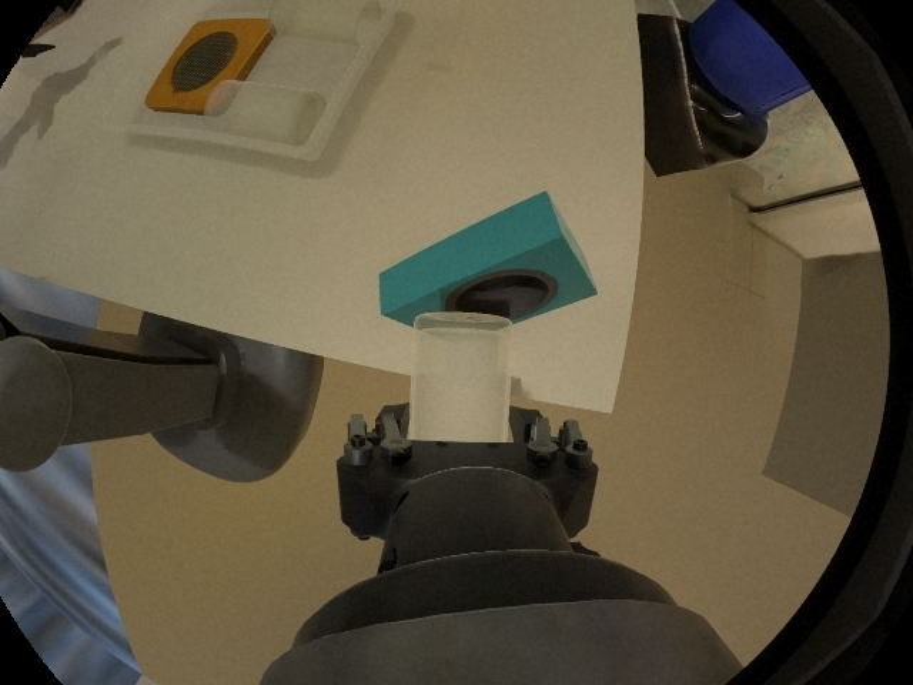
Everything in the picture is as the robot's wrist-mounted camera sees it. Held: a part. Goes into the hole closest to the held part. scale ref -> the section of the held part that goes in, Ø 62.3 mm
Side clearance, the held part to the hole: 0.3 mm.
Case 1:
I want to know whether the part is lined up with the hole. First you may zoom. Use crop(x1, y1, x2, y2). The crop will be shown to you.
crop(310, 190, 580, 460)
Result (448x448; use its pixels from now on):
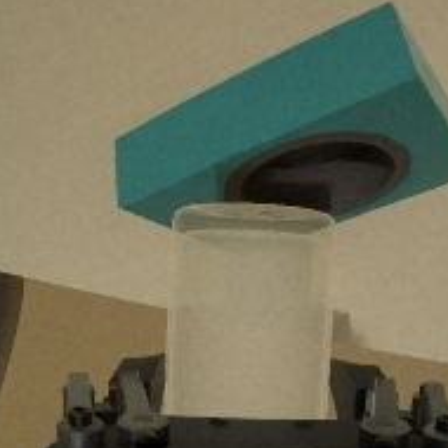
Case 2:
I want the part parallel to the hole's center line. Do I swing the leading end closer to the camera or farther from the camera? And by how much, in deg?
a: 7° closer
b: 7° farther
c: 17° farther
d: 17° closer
c
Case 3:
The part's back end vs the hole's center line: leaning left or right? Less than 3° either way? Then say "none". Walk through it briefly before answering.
Leading end at (255, 212)
50 mm back along its center line: (248, 343)
If it were straight, that would be at (275, 340)
The difference has a component of 29.9 px left
At about 2.71 px/mm, that's 29.9 / 2.71 = 11.0 mm
Its back end leans asin(11.0 / 50) = 13° that way, so its leading end points right
So: left
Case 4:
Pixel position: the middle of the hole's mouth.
(318, 183)
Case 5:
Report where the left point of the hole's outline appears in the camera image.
(240, 197)
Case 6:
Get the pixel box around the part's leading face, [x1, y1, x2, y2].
[177, 201, 332, 220]
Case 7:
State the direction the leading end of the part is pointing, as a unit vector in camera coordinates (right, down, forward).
[0.05, -1.00, 0.04]
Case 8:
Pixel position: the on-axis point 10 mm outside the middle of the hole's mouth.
(323, 205)
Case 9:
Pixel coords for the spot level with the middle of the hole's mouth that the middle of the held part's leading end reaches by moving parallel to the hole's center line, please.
(251, 188)
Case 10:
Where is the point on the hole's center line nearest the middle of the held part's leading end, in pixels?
(323, 206)
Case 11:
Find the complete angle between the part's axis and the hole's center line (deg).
21
